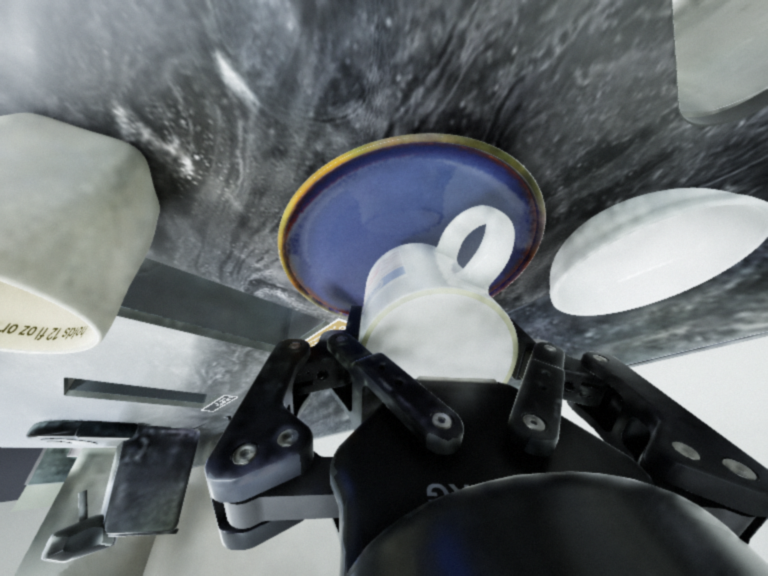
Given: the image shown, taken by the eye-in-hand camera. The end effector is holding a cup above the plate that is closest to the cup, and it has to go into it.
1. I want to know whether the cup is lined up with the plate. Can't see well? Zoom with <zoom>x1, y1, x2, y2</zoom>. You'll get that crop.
<zoom>220, 40, 670, 490</zoom>
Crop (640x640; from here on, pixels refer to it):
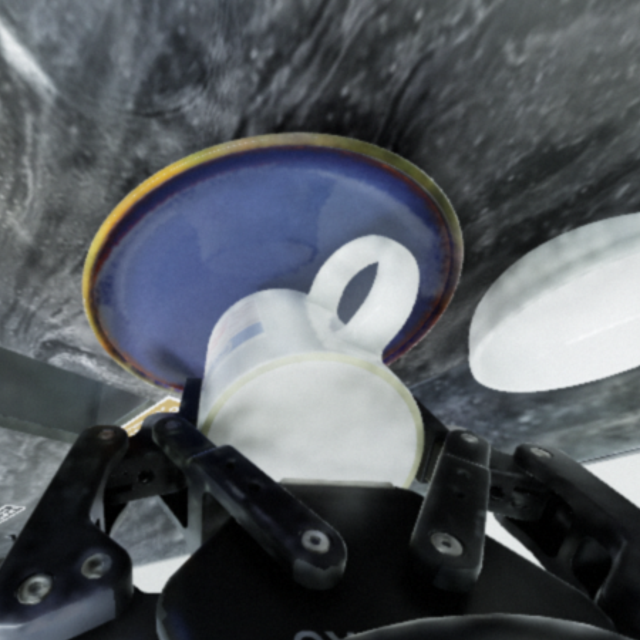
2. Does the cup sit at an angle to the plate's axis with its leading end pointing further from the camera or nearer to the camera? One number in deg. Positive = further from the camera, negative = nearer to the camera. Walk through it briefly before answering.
If it were straight, the cup would be seen about 55° from end-on
It's seen about 23° from end-on
Its tail end leans 55 - 23 = 32° nearer to the camera, so its leading end points further from the camera
=> 32
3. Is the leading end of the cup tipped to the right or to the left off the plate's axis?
left
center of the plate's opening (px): (269, 323)
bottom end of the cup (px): (276, 356)
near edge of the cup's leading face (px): (263, 290)
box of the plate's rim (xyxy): [90, 146, 454, 404]
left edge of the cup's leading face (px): (208, 368)
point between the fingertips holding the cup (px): (290, 392)
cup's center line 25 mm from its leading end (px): (282, 374)
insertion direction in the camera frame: [-0.06, -0.81, 0.59]
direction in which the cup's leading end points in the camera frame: [-0.02, -0.37, 0.93]
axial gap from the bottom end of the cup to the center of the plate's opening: 24.8 mm
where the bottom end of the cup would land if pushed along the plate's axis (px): (271, 324)
